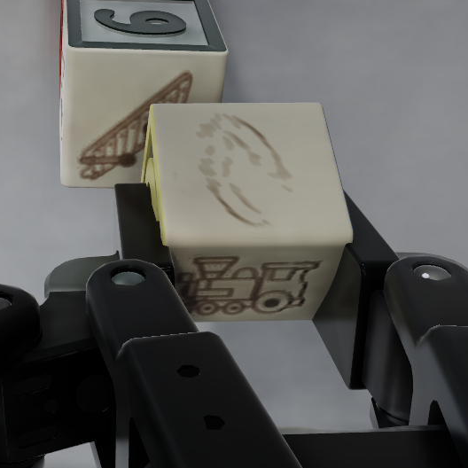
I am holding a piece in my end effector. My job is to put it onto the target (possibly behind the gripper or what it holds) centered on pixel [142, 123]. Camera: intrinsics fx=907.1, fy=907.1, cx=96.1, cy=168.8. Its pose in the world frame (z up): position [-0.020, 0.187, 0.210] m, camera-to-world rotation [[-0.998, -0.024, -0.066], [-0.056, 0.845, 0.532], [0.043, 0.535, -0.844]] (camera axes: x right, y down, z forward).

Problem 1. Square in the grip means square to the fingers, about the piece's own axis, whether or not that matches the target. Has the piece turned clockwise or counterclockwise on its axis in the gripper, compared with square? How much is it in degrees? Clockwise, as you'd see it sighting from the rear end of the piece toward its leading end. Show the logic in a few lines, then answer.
Across its leading end, its midline runs from [144, 149] to [304, 148]
Square in the fingers, that would run from [143, 150] to [304, 147]
So it's rolled about 1° clockwise
So: clockwise, 1°
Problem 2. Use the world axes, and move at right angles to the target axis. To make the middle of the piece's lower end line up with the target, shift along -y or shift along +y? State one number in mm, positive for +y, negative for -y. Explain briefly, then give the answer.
Move right ≈ -13.8 mm, along [-0.95, -0.31, 0.00]
Move farther from the camera ≈ -5.5 mm, along [-0.31, 0.95, 0.00]
y: -13.8 × -0.31 + -5.5 × 0.95 = -0.9 mm
So: -0.9
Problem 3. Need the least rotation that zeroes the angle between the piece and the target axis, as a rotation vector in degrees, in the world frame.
[21, 1, 0]
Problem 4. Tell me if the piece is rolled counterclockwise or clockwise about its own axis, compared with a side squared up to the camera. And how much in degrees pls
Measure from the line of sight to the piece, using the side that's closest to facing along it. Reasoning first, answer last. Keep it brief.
Across its leading end, its midline runs from [144, 149] to [304, 148]
Square to the camera, that would run from [144, 161] to [306, 136]
So it's rolled about 14° clockwise
So: clockwise, 14°
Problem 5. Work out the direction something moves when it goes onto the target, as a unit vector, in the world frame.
[0.00, 0.00, -1.00]
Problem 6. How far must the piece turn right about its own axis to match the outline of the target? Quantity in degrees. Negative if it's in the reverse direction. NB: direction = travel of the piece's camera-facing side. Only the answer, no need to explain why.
2
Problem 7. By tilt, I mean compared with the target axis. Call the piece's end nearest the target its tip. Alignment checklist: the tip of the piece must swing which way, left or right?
left
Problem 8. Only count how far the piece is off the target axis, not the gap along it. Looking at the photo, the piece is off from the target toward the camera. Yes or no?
No
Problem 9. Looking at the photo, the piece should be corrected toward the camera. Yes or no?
Yes
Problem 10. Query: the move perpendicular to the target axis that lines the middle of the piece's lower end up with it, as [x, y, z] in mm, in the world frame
[14.8, -1.0, 0.0]
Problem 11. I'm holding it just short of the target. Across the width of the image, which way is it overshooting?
To the right.
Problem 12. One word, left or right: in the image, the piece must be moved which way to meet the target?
left
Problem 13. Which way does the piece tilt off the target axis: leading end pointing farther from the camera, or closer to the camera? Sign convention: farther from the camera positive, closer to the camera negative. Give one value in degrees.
-20
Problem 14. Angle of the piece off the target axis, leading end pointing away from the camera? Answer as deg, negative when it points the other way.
-20
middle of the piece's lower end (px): [224, 148]
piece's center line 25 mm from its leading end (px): [242, 265]
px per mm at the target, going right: 5.3
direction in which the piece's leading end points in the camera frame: [-0.04, -0.80, 0.60]
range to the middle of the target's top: 17.3 cm
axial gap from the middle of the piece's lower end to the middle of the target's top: 7.0 mm
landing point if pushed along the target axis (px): [218, 130]
